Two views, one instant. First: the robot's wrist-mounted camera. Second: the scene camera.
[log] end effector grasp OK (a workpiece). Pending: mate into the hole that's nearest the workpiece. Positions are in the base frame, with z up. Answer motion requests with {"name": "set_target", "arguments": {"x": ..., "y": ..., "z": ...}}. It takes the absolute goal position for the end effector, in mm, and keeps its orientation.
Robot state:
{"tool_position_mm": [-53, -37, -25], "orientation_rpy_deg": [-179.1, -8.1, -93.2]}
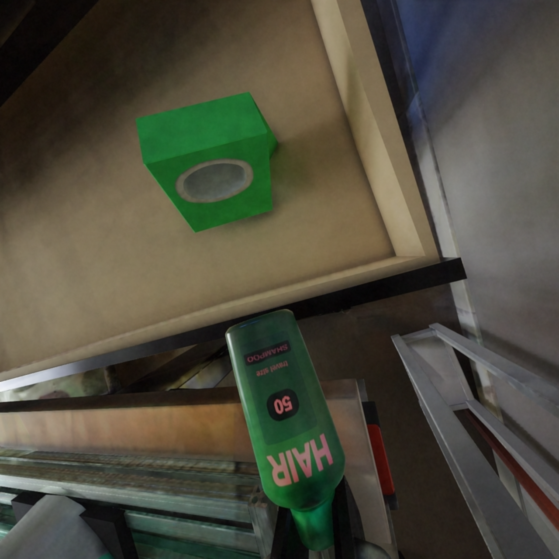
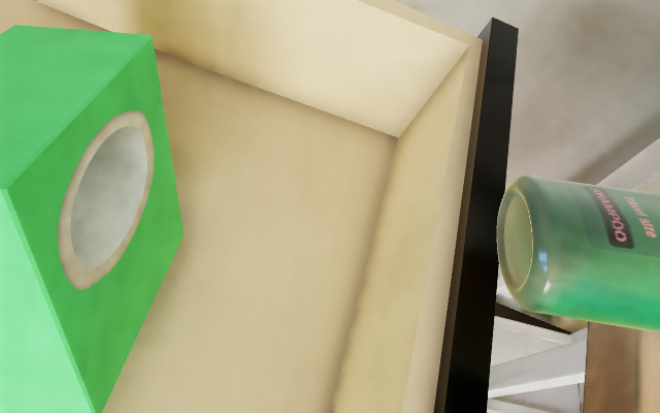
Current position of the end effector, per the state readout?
[-53, -37, -25]
